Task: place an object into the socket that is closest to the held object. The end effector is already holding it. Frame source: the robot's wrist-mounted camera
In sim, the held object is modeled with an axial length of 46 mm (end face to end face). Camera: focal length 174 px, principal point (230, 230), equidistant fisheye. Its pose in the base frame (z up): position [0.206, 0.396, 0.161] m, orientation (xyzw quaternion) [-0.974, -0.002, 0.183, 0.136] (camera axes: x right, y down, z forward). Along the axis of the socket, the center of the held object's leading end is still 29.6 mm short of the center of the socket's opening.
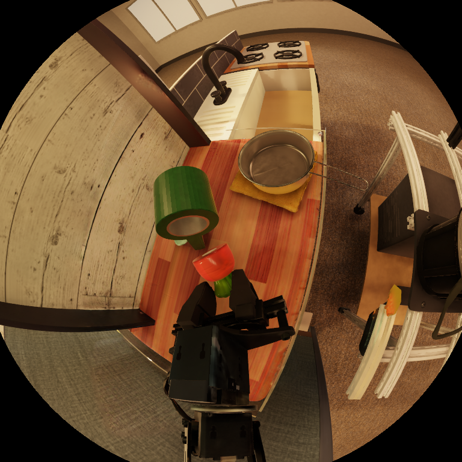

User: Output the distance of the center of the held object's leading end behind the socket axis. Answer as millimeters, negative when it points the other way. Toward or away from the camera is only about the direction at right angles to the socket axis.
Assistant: +0.4

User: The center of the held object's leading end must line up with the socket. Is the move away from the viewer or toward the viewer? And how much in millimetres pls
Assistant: toward, 0.4 mm

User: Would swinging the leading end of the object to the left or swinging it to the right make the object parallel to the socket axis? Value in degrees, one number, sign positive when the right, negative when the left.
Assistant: +16

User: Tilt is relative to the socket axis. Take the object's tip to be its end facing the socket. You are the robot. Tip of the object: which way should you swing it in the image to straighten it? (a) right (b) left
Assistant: a

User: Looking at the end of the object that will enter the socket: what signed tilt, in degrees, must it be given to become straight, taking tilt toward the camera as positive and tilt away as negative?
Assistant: -22°

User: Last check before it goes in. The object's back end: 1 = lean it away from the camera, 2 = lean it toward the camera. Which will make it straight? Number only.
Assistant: 2

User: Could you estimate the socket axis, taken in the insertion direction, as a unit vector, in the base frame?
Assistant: [-0.34, 0.94, 0.00]

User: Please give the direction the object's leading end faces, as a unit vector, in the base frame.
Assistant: [-0.38, 0.81, 0.45]

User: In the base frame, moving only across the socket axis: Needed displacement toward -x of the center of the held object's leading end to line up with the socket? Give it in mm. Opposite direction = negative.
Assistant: +12.0

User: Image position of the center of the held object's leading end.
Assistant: (208, 252)

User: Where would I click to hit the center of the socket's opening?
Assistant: (187, 227)

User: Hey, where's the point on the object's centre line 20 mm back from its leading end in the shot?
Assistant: (219, 270)

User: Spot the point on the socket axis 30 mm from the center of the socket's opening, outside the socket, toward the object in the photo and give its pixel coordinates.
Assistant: (193, 255)

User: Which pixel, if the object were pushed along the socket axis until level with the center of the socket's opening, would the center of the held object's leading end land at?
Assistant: (202, 224)

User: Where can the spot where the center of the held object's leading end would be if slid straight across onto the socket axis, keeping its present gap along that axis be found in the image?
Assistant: (193, 255)

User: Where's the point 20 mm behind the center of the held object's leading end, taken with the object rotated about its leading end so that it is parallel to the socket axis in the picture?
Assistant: (214, 272)
